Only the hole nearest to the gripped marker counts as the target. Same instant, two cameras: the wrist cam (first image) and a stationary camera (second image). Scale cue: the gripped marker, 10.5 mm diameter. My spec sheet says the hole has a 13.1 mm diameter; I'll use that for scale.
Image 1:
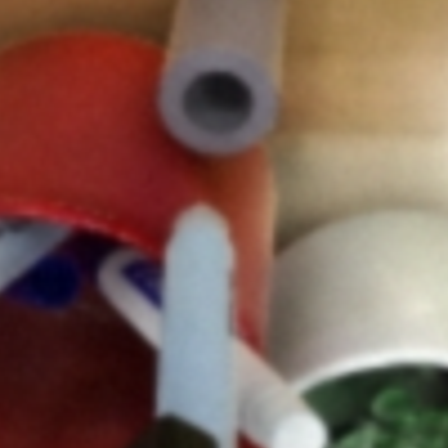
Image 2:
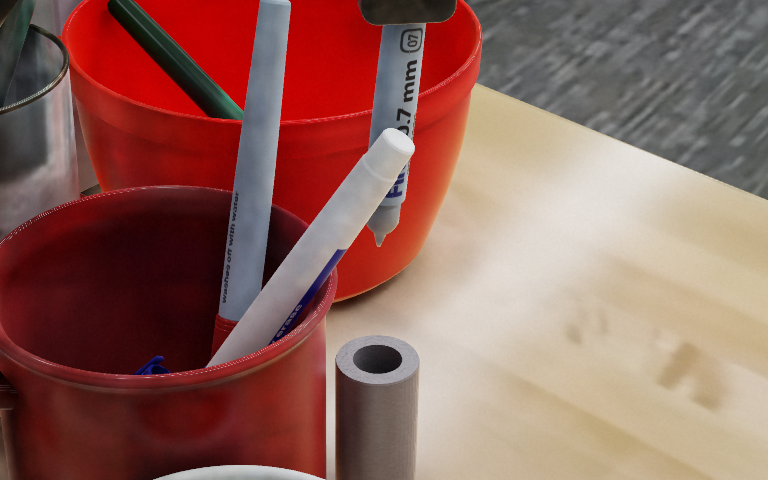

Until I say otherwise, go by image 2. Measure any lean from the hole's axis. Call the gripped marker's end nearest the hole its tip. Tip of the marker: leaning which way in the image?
Left
